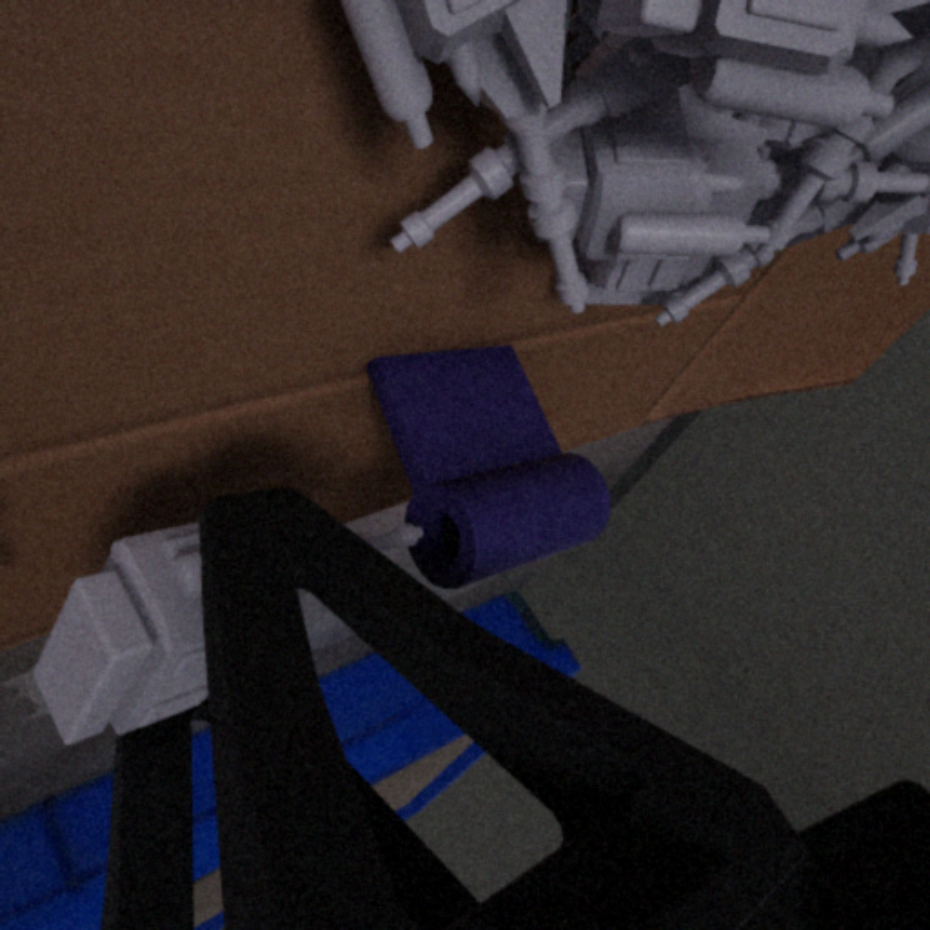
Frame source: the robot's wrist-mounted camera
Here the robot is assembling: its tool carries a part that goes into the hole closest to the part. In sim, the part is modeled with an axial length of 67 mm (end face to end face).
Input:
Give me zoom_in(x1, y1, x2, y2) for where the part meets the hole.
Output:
zoom_in(300, 440, 490, 630)
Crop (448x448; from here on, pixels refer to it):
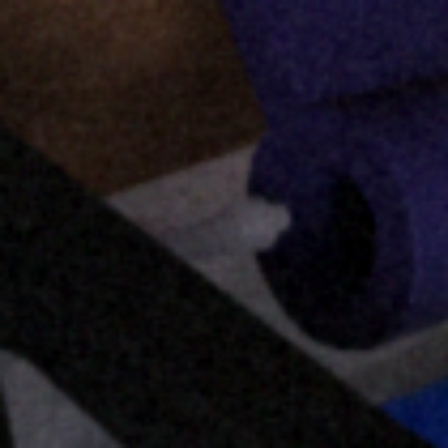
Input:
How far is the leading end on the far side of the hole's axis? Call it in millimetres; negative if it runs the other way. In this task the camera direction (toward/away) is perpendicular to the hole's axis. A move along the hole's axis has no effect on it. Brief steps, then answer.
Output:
Leading end at (280, 216), hole at (326, 229)
Gap along the axis ≈ 2.0 mm
Pushed straight in, it lands at (298, 211)
Its miss has a component of 21.7 px to the far side
Scale that way ≈ 7.97 px/mm
Offset = 21.7 / 7.97 = 2.7 mm
Final answer: 2.7
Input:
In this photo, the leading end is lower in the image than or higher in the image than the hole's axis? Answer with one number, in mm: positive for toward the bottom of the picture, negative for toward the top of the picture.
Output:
-2.0
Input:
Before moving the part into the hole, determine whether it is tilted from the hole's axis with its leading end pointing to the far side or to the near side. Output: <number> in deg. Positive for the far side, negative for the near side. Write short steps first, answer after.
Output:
If it were straight, the part would be seen about 52° from end-on
It's seen about 46° from end-on
Its tail end leans 52 - 46 = 6° to the near side, so its leading end points to the far side
Final answer: 6
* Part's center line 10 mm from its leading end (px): (188, 243)
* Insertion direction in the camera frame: [0.72, -0.16, 0.68]
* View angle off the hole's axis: 50°
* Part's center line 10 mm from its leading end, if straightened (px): (180, 244)
